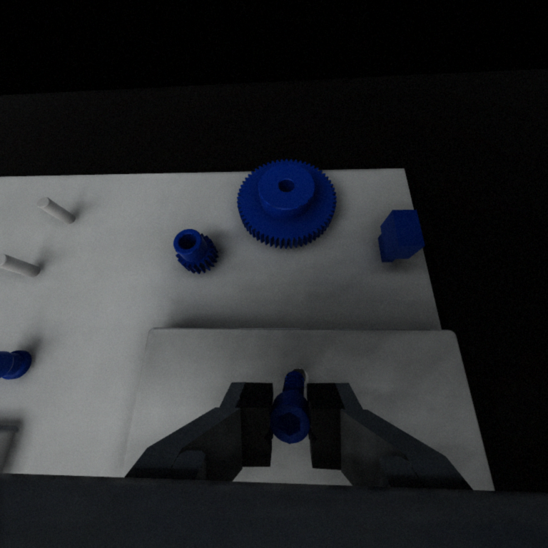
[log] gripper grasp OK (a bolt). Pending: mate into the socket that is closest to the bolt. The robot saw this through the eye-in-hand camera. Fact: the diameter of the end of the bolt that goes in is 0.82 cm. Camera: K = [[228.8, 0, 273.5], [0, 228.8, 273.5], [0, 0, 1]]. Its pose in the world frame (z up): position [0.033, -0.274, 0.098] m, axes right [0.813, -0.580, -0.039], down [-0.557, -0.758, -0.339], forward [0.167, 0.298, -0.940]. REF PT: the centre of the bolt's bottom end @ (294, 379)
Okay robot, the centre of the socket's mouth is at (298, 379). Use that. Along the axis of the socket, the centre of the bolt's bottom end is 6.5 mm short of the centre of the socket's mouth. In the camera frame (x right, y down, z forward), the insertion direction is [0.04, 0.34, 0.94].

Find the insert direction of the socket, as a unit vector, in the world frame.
[0.00, 0.00, -1.00]
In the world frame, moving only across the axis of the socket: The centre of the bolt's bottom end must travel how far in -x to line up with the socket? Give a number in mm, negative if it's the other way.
-1.6
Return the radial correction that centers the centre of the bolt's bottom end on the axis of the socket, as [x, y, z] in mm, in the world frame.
[1.6, -1.5, 0.0]
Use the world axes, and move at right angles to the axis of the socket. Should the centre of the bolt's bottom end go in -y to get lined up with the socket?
Yes
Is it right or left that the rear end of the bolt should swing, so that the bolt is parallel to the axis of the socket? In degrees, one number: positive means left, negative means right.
-6
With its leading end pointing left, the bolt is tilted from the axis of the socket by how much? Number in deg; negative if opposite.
-6
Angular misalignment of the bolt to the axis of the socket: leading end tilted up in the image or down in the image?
Up
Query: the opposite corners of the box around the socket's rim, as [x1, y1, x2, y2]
[288, 368, 308, 390]
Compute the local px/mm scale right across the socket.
2.2
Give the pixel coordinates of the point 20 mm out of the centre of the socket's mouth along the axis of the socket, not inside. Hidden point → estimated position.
(302, 384)
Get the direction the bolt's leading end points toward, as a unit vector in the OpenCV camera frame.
[0.15, -0.03, 0.99]
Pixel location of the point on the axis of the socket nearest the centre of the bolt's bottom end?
(299, 380)
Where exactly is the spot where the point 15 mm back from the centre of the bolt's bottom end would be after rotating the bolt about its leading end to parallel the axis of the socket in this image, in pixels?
(296, 383)
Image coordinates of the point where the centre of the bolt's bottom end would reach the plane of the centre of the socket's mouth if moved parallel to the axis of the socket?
(293, 378)
